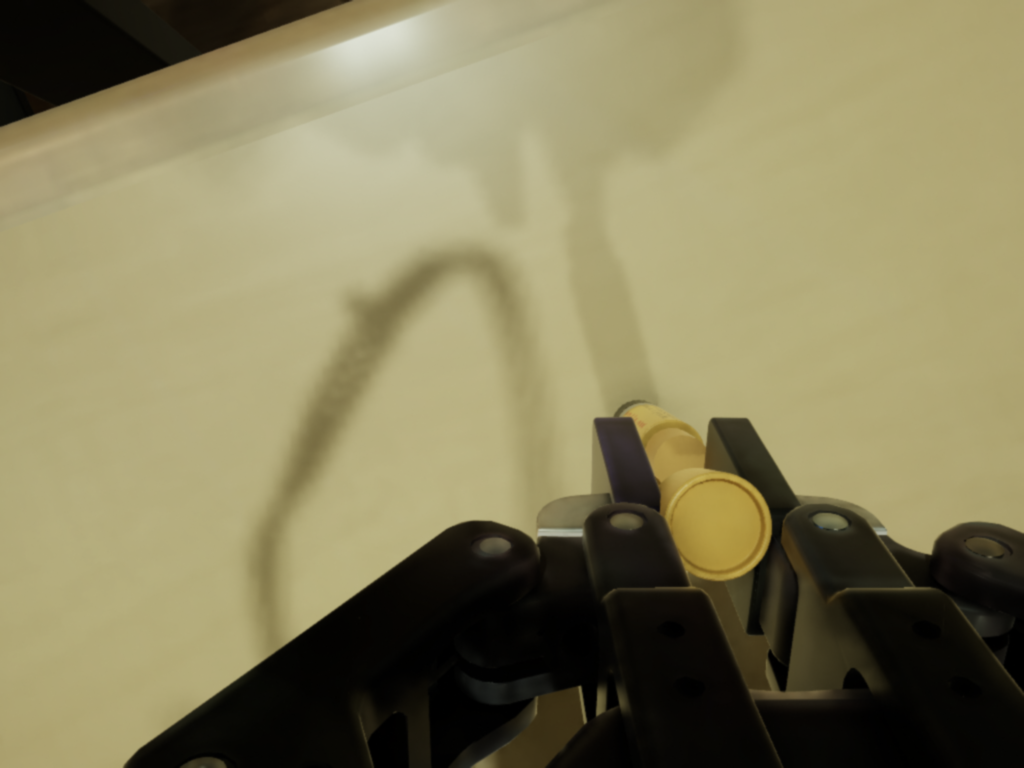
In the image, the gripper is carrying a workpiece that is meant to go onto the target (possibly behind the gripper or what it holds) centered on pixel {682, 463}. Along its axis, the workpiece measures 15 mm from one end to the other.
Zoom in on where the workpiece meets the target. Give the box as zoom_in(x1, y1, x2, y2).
zoom_in(530, 360, 760, 590)
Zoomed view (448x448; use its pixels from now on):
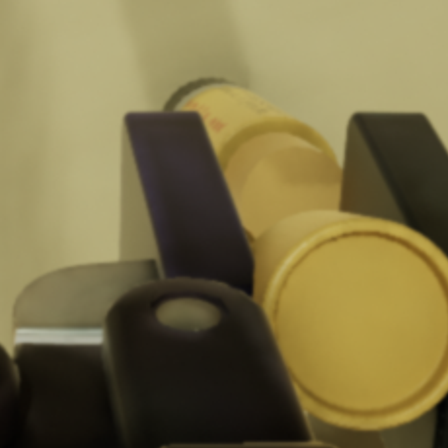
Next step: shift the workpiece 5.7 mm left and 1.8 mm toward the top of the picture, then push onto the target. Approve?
Not yet. That move goes the wrong way. Tilt the workpiece's rear end 7 degrees toward the bottom of the picture, pivoting on its leading end. Shift the workpiece 5.7 mm right and 1.8 mm toward the top of the picture. Then slide it straight on.
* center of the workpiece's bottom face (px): (323, 305)
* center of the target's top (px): (296, 201)
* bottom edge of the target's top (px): (296, 257)
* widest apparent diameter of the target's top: 112 px
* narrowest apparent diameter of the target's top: 108 px
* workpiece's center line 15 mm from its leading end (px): (366, 324)
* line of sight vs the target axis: 14 degrees
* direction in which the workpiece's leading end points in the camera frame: [-0.01, 0.05, 1.00]
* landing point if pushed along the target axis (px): (241, 219)
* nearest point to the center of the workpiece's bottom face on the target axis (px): (394, 282)
